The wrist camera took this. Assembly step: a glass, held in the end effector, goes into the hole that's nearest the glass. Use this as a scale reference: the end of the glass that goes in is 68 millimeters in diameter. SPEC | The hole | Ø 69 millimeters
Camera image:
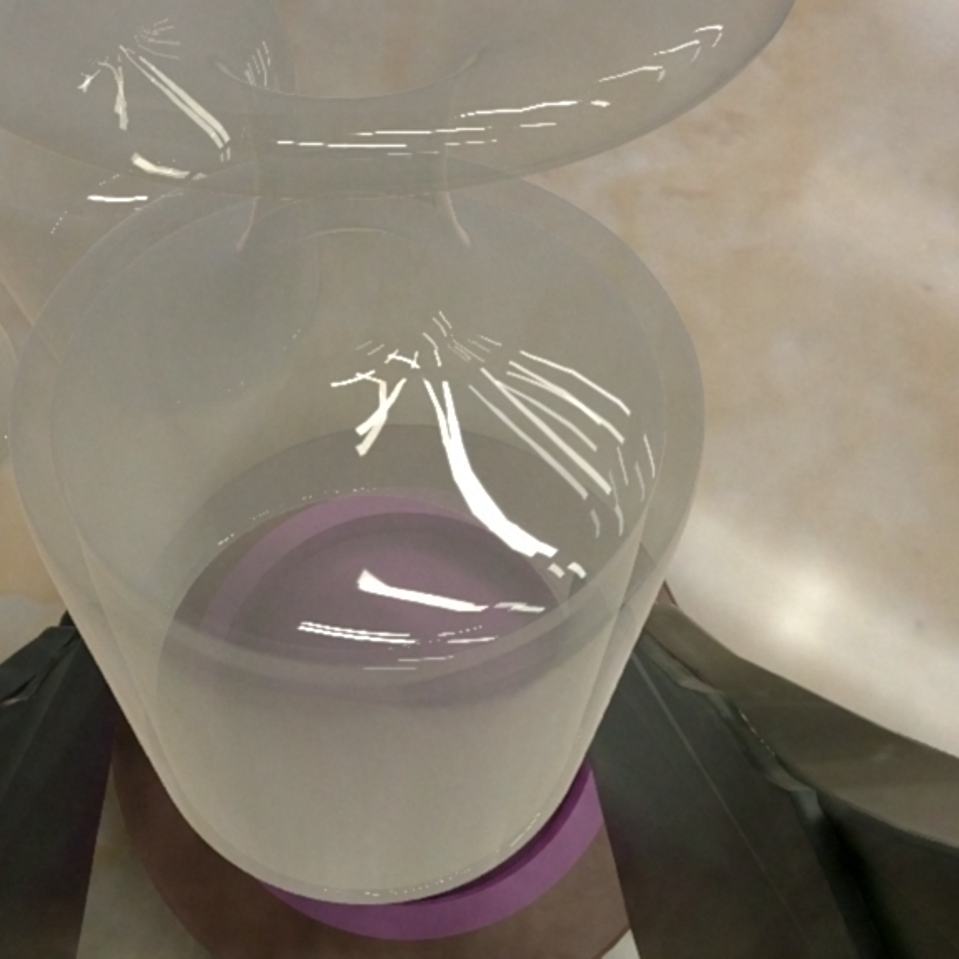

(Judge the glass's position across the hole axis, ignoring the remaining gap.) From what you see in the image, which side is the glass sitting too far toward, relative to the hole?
The left
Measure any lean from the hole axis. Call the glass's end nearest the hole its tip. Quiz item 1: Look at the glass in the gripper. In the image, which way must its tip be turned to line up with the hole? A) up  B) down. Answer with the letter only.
A
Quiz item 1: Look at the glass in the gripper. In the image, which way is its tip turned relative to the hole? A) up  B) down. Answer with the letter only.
B
